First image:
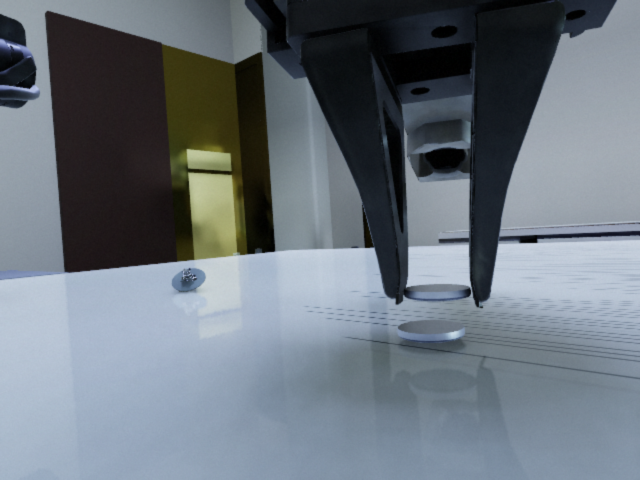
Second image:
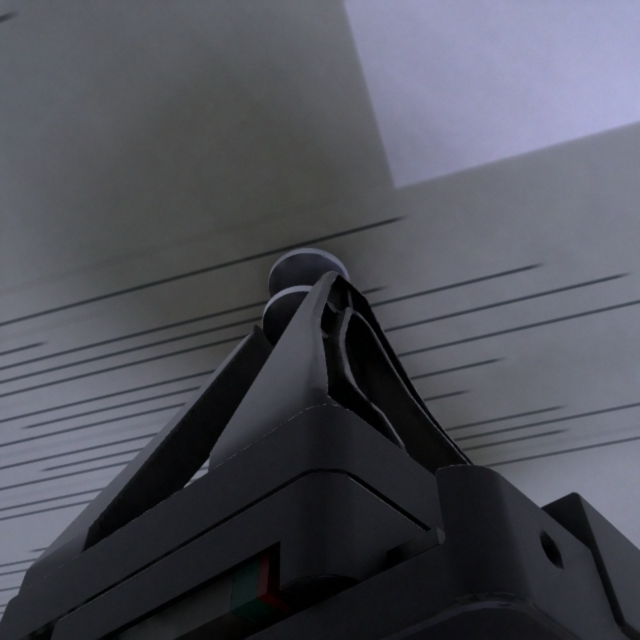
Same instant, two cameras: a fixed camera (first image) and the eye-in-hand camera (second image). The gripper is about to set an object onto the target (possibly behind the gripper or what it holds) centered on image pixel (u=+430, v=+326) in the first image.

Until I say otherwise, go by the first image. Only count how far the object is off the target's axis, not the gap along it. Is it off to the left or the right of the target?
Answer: right
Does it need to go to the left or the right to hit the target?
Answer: left
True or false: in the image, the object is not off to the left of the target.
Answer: True
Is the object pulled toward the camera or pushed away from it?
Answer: pushed
